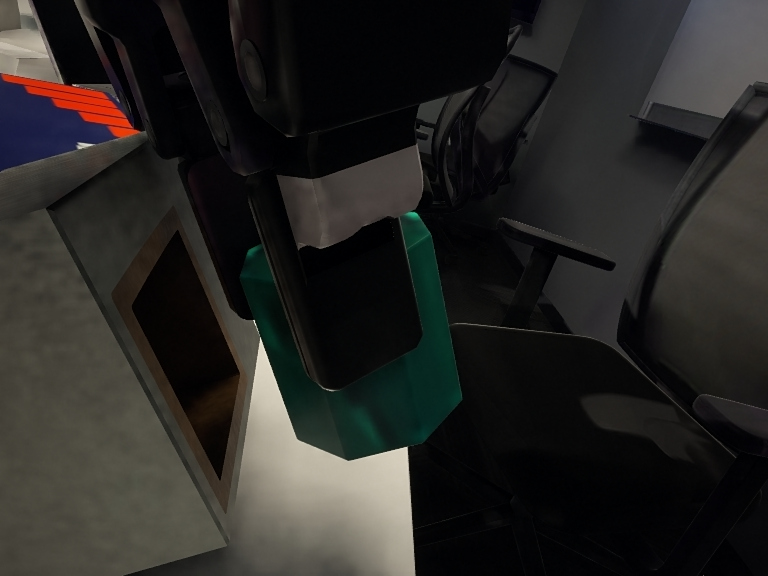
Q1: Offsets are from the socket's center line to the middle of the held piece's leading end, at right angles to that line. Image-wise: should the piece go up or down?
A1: Up
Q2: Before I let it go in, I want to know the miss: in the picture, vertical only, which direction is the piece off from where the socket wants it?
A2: Down
